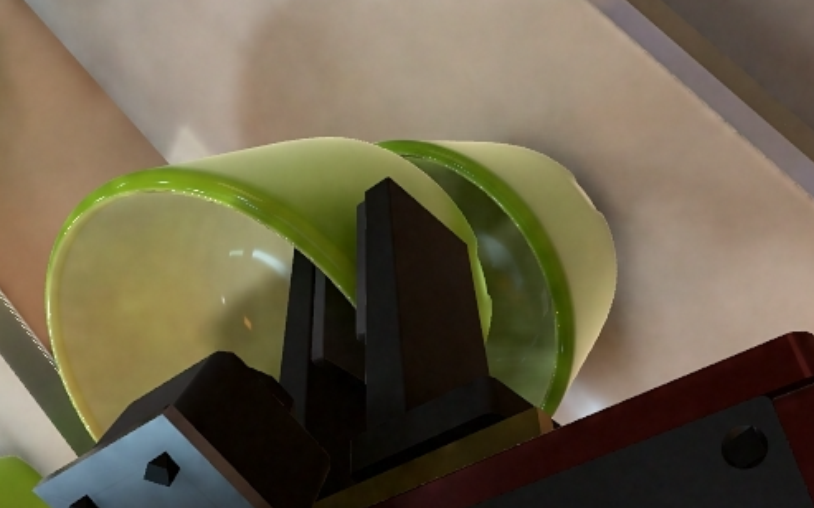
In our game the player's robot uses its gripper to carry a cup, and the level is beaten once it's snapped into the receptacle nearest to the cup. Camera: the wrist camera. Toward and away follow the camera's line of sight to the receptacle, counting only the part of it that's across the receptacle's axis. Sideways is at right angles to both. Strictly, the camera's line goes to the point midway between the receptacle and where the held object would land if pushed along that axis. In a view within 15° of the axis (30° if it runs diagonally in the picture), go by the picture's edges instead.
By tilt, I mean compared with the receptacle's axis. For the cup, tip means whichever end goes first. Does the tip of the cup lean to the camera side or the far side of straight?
It leans to the far side, by 4°.
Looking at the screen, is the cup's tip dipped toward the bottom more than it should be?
No
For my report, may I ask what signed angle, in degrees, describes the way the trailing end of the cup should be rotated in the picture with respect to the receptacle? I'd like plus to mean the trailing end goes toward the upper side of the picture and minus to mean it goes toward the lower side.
+10°
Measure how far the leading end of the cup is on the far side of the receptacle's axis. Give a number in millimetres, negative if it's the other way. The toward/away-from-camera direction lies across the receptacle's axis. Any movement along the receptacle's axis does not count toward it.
+1.2
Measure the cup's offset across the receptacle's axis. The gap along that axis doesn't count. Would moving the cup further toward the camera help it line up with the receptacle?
Yes
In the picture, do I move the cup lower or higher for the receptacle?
Move it lower in the picture.
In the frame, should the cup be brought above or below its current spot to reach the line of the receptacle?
Below
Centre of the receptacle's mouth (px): (406, 315)
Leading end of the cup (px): (354, 279)
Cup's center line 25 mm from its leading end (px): (312, 315)
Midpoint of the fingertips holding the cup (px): (382, 244)
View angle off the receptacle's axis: 40°
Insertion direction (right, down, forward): [0.56, -0.28, 0.78]
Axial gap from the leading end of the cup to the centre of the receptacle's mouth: 13.1 mm
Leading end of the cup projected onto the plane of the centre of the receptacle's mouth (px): (379, 268)
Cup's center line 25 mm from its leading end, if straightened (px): (301, 303)
